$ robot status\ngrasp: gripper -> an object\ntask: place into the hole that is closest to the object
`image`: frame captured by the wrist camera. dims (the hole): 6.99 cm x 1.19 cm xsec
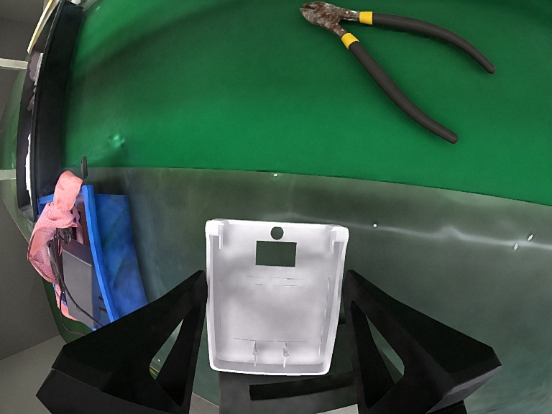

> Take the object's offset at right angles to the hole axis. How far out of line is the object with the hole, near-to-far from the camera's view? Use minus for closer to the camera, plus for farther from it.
+4.9 mm
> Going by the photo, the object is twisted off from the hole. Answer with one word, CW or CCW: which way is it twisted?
CW
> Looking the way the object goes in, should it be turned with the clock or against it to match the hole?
Against it
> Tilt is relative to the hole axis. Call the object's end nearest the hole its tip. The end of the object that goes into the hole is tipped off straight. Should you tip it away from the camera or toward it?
away
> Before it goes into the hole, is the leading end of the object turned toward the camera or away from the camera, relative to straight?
toward
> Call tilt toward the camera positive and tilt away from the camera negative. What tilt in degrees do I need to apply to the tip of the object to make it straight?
-6°
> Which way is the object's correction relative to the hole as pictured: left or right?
Right
